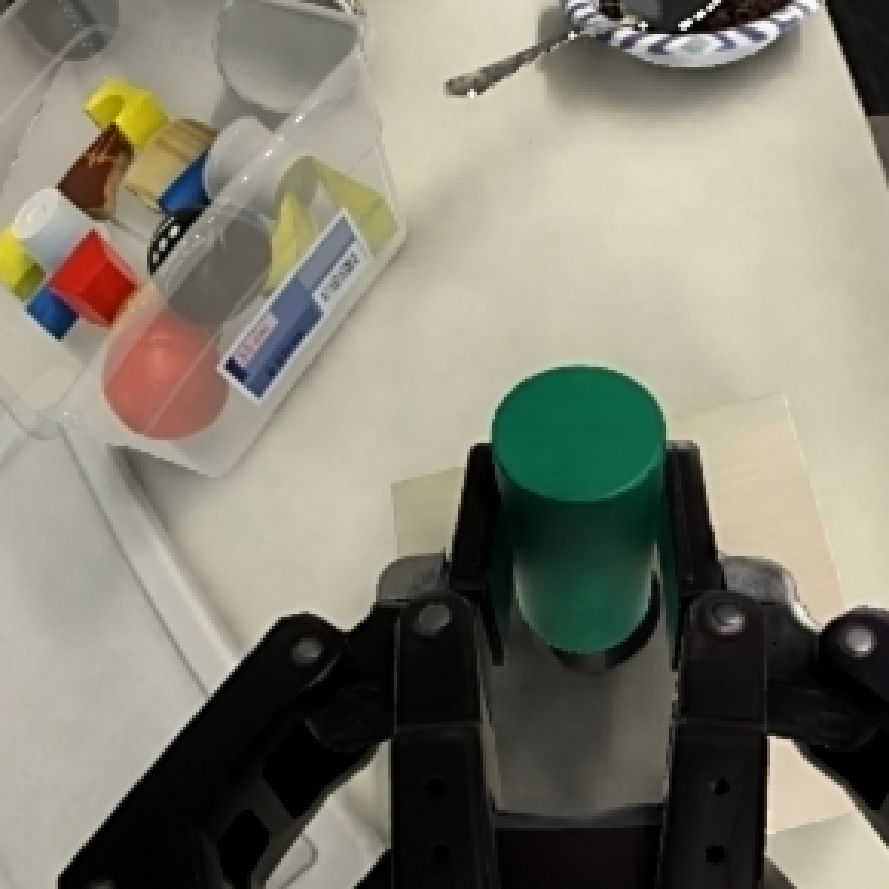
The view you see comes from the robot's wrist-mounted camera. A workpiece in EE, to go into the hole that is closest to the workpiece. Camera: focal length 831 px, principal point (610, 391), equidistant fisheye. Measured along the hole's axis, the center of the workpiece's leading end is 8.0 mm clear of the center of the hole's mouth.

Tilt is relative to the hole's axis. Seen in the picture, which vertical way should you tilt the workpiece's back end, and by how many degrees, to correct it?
Down, 14°

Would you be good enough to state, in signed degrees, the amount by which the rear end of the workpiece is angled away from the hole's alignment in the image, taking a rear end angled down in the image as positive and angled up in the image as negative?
-14°

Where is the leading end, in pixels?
(583, 594)

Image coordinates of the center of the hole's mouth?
(590, 601)

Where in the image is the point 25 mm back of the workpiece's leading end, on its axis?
(581, 538)

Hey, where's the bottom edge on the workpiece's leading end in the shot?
(583, 653)

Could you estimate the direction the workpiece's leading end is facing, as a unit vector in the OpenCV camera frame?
[-0.01, 0.65, 0.76]

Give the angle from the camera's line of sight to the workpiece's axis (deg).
26 degrees

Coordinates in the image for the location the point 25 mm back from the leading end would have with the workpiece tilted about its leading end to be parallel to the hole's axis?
(560, 567)

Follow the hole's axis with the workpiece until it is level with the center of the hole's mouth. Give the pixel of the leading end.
(590, 601)

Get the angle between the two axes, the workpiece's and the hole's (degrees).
17 degrees
